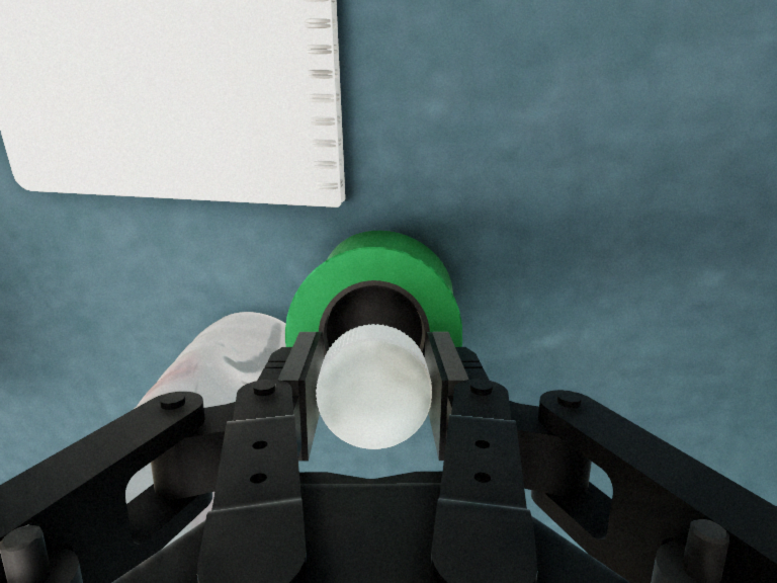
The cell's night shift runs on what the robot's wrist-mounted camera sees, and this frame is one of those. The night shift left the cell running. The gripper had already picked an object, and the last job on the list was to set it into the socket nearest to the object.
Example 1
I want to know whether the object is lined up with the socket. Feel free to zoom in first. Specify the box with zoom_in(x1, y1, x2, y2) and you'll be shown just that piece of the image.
zoom_in(220, 230, 490, 500)
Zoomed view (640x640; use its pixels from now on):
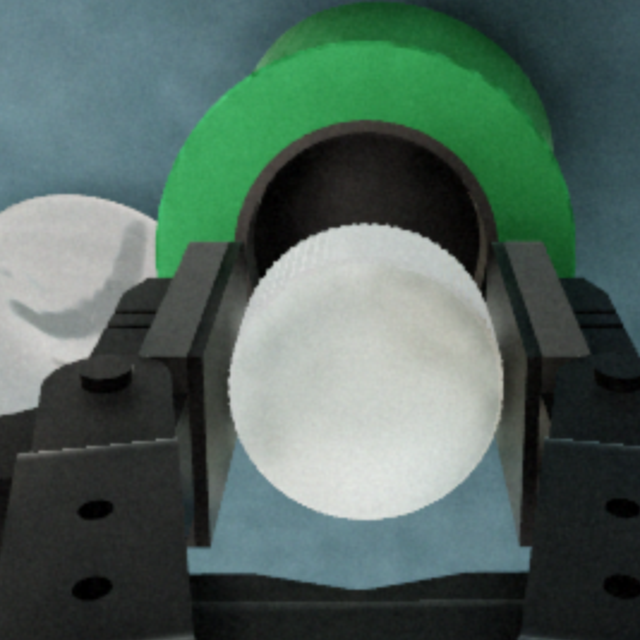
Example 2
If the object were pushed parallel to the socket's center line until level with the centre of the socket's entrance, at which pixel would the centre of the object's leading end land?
(368, 316)
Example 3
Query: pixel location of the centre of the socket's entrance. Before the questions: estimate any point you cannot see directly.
(366, 252)
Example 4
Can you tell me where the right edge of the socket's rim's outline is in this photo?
(486, 251)
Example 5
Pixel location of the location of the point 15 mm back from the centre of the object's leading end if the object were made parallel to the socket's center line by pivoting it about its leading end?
(366, 375)
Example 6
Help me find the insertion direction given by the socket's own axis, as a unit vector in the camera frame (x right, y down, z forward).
[-0.02, -0.07, 1.00]
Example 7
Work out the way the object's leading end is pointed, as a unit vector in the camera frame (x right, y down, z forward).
[-0.02, -0.15, 0.99]
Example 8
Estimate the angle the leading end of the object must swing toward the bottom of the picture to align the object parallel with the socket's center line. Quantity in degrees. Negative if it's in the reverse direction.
5
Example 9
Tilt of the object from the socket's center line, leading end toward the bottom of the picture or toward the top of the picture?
up
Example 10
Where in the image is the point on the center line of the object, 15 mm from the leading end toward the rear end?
(366, 385)
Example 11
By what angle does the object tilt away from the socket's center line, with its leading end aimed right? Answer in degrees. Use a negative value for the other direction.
0
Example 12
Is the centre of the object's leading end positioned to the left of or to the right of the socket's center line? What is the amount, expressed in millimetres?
right, 0.2 mm
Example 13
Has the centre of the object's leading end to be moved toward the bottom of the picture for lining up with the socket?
no
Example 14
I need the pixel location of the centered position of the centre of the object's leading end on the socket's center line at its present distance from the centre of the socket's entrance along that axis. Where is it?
(365, 274)
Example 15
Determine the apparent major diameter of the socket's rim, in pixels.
240 px
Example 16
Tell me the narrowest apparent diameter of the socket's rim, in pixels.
236 px
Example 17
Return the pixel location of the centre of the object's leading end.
(367, 345)
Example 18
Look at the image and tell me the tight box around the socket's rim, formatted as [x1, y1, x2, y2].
[246, 132, 486, 370]
